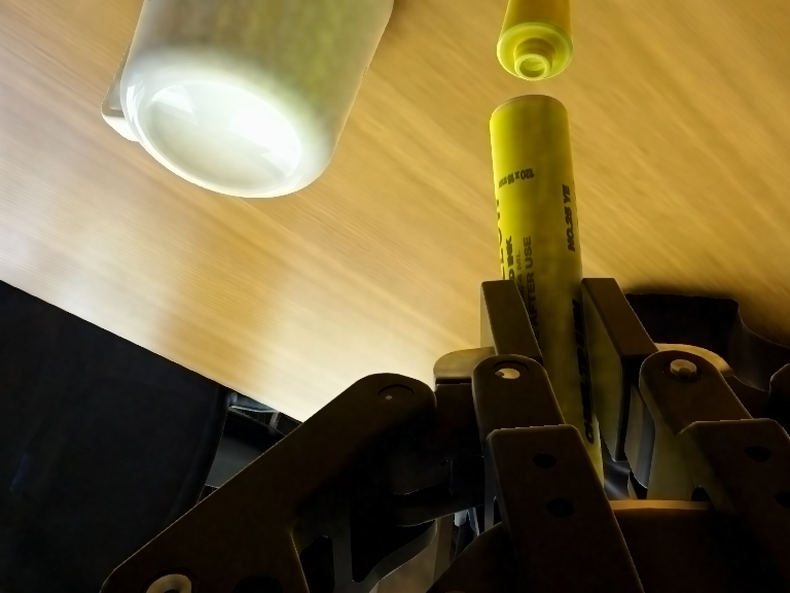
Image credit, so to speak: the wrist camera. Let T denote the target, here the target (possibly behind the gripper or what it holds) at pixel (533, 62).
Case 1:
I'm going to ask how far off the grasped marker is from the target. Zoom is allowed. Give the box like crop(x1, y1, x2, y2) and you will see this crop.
crop(450, 10, 680, 240)
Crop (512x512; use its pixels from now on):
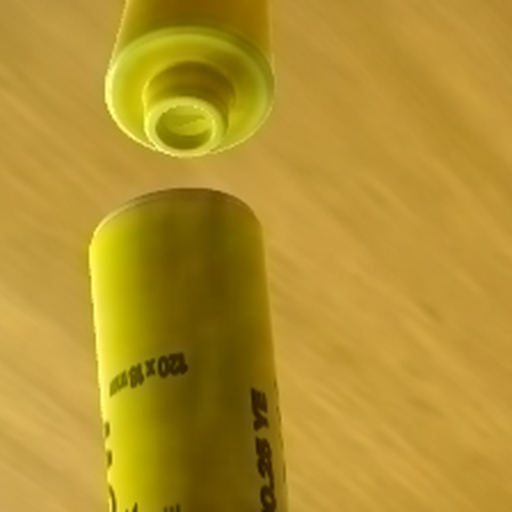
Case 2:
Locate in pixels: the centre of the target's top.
(187, 116)
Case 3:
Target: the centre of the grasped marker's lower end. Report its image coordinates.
(175, 232)
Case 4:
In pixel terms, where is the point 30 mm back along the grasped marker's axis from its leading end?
(197, 491)
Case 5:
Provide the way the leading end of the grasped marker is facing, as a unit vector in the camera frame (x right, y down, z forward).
[-0.02, -0.94, 0.35]
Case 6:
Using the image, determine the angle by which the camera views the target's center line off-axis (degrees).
43°
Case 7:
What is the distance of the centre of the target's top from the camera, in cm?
21.0 cm
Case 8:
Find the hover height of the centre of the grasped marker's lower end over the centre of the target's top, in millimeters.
15.3 mm
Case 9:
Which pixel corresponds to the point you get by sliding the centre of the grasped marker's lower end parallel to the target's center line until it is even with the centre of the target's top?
(185, 129)
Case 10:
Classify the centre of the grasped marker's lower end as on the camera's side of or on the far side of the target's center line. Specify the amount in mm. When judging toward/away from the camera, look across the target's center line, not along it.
far side, 1.9 mm
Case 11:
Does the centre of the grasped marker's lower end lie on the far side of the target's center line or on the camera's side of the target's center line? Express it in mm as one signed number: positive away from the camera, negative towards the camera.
1.9
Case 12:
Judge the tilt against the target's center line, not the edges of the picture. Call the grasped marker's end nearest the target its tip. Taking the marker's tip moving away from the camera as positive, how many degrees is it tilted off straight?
-11°
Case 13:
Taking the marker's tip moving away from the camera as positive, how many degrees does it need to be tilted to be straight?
11°
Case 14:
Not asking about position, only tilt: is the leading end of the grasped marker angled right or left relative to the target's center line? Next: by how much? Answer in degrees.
left, 9°
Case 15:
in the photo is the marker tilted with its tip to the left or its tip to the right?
left
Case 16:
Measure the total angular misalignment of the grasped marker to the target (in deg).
14°
